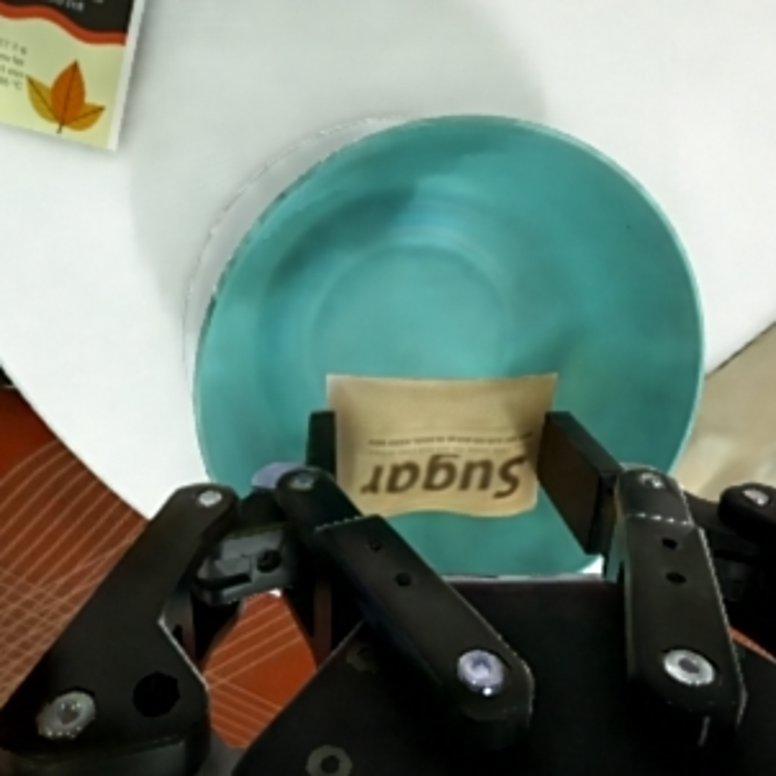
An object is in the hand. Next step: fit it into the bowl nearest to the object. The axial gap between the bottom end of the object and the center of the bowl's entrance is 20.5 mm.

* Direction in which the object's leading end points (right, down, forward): [-0.03, -0.35, 0.94]
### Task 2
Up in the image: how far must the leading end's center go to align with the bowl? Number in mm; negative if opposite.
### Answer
+8
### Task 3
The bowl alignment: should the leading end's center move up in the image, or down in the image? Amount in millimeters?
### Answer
Up, 8 mm
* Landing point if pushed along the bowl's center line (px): (416, 427)
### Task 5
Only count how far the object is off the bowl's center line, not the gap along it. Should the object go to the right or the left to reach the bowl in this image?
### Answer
The right
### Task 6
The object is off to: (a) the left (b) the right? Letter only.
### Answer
a
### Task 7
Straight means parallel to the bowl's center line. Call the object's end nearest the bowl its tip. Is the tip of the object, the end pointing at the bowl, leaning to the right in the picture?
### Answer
Yes
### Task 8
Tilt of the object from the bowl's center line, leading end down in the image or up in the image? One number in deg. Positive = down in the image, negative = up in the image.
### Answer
-4
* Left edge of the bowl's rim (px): (198, 414)
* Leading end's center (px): (435, 453)
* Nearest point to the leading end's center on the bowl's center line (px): (490, 423)
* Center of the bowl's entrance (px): (466, 400)
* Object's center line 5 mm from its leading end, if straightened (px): (440, 461)
